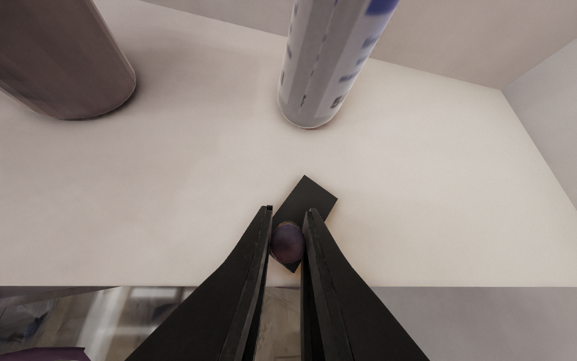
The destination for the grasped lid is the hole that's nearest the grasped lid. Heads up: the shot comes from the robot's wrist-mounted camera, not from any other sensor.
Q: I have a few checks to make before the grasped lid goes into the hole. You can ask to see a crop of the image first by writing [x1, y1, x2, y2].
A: [240, 190, 350, 300]
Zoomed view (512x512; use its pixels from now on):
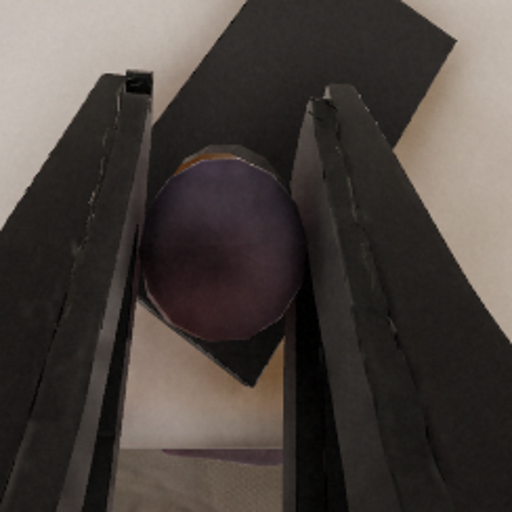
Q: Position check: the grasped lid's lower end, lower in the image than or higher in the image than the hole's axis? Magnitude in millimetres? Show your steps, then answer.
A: Leading end at [208, 261], hole at [228, 213]
Gap along the axis ≈ 7.4 mm
Pushed straight in, it lands at [198, 265]
Its miss has a component of 53.1 px toward the bottom of the picture
Scale that way ≈ 8.1 px/mm
Offset = 53.1 / 8.1 = 6.6 mm
Final answer: Lower, 6.6 mm
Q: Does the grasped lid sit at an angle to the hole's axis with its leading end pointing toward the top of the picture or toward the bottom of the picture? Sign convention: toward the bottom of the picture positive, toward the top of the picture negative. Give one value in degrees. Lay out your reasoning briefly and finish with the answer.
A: Leading end at [208, 261]
30 mm back along its center line: [222, 247]
If it were straight, that would be at [269, 233]
The difference has a component of 14.4 px toward the bottom of the picture
At about 11.98 px/mm, that's 14.4 / 11.98 = 1.2 mm
Its tail end leans asin(1.2 / 30) = 2° that way, so its leading end points toward the top of the picture
Final answer: -2
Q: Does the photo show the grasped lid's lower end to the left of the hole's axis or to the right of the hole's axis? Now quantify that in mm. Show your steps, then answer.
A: Leading end at [208, 261], hole at [228, 213]
Gap along the axis ≈ 7.4 mm
Pushed straight in, it lands at [198, 265]
Its miss has a component of 29.6 px to the left
Scale that way ≈ 7.6 px/mm
Offset = 29.6 / 7.6 = 3.9 mm
Final answer: Left, 3.9 mm
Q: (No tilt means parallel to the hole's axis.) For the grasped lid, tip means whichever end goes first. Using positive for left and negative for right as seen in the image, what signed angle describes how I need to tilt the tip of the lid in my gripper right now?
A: 8°
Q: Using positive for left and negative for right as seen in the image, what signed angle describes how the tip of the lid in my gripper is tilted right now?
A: -8°
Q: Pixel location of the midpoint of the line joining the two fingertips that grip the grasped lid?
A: [225, 122]
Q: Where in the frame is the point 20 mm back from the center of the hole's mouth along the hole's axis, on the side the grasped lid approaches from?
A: [264, 189]
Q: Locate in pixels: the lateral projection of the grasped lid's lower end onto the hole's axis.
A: [240, 205]
